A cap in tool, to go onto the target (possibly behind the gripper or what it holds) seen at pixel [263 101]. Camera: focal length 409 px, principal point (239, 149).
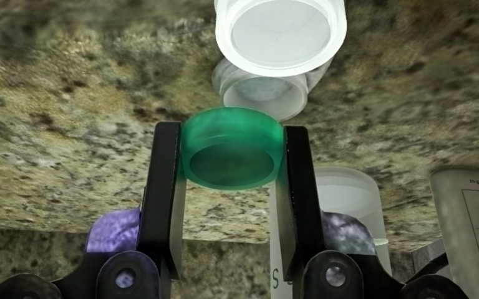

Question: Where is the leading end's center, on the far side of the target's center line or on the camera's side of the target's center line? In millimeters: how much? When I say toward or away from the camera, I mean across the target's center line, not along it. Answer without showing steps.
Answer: 0.8 mm to the camera's side
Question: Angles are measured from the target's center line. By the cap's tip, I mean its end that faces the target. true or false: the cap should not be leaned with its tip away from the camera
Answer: true
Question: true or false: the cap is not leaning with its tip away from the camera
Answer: false
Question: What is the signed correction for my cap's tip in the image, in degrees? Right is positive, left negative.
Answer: 2°
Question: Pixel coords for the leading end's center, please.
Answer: (231, 139)
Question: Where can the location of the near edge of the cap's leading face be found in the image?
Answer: (230, 105)
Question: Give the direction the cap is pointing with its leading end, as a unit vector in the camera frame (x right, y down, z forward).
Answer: [-0.01, -0.84, 0.55]
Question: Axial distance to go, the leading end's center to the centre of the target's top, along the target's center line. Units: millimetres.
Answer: 13.7 mm
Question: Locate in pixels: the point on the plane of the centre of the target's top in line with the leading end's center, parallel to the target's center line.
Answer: (233, 100)
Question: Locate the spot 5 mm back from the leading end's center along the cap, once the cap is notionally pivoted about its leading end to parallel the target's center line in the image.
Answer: (231, 155)
